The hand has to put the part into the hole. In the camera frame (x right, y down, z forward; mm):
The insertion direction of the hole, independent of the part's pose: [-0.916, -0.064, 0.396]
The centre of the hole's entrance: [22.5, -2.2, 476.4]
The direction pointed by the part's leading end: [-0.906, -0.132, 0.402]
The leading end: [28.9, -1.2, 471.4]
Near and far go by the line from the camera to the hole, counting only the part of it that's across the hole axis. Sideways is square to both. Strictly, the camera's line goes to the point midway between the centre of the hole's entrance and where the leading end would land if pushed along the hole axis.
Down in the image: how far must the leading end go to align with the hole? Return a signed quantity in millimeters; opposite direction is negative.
-0.6

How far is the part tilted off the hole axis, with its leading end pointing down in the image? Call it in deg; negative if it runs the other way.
-3.9

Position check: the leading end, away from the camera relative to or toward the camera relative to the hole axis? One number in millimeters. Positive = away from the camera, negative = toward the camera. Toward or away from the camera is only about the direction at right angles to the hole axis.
-2.1
